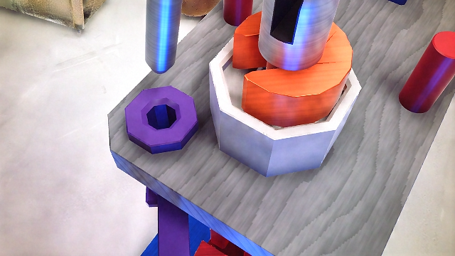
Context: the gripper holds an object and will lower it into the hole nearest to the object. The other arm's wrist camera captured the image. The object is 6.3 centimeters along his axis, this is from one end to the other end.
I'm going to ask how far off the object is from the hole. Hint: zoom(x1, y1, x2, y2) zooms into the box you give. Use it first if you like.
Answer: zoom(80, 0, 260, 180)
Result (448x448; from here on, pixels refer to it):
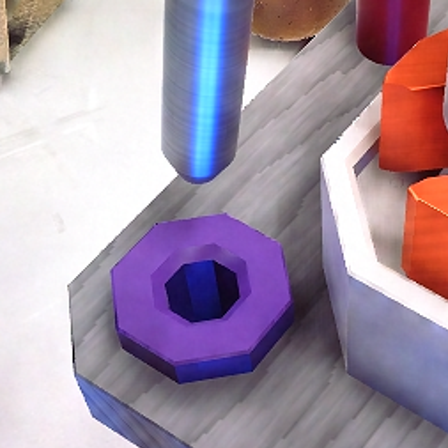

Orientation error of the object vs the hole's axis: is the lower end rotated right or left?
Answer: Left

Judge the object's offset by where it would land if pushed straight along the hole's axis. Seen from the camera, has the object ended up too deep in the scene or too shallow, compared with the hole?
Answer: Too deep

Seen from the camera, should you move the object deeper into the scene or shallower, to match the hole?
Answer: Shallower

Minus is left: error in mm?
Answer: 1.7 mm

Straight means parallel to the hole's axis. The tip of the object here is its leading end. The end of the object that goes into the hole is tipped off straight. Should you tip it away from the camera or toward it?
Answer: toward

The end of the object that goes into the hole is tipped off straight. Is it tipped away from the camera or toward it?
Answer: away

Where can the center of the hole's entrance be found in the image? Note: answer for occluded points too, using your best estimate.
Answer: (200, 284)

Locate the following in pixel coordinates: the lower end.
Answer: (197, 169)

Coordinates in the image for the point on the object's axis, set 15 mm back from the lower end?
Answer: (205, 54)

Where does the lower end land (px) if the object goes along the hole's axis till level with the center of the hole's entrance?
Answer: (210, 247)
